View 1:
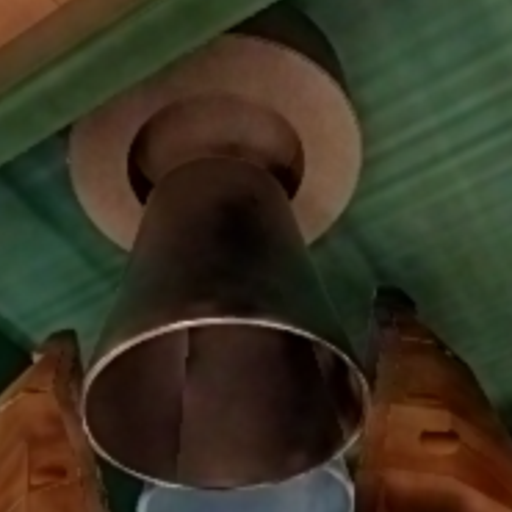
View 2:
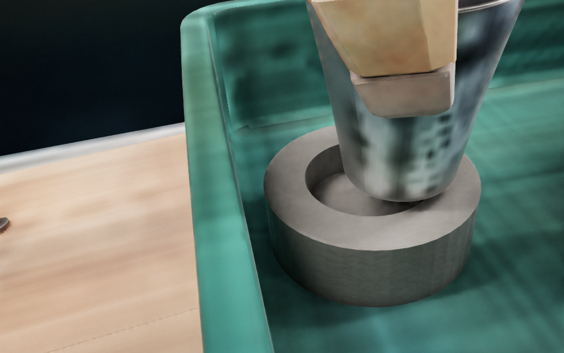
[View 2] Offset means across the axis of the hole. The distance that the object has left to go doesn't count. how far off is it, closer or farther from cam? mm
closer, 2.2 mm

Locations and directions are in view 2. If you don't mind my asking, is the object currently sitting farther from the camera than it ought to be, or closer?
closer

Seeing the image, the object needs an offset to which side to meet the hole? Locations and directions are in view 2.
The left
